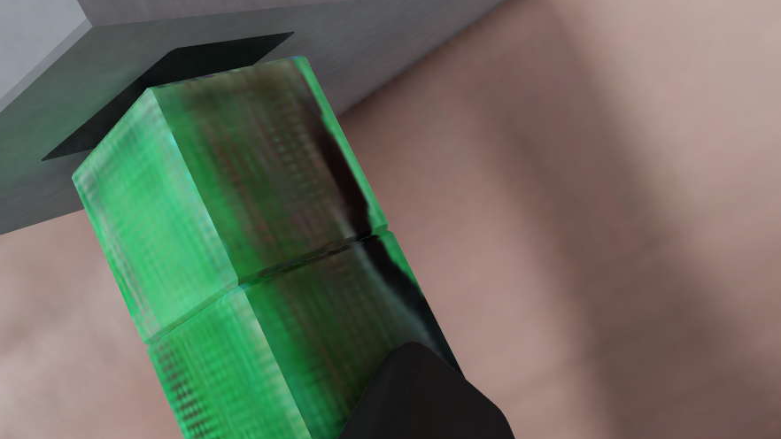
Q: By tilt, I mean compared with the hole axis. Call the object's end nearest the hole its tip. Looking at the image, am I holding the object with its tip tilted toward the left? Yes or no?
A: No
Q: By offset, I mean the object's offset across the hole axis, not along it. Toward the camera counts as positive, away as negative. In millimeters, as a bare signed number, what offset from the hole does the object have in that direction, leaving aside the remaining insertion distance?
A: 0.9
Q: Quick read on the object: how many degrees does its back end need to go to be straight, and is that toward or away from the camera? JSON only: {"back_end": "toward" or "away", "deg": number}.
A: {"back_end": "away", "deg": 4}
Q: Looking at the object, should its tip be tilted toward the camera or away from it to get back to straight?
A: toward
